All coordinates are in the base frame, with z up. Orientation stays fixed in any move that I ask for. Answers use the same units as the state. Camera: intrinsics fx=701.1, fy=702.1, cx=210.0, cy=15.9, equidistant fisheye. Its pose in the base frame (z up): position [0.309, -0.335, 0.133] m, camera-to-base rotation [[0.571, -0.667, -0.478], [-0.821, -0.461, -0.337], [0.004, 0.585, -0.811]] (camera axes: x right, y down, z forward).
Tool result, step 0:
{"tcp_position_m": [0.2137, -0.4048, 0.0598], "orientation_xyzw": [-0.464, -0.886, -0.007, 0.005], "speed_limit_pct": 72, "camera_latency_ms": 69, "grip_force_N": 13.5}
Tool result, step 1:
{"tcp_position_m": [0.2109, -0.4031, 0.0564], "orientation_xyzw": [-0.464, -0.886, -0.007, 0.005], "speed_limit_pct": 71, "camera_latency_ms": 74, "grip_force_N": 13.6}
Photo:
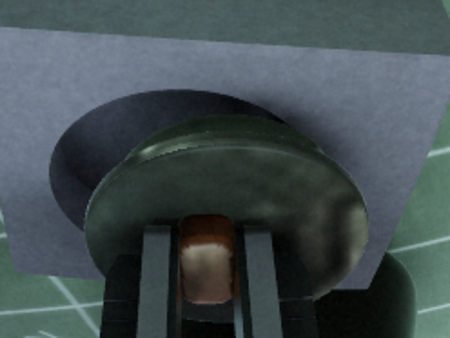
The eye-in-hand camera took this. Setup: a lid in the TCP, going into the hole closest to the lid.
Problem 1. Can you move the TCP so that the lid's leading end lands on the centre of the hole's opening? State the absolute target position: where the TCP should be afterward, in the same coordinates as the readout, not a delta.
[0.2044, -0.3958, 0.0529]
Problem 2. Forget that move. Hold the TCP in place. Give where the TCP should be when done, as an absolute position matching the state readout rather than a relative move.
[0.2109, -0.4031, 0.0564]
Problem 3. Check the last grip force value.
13.6 N
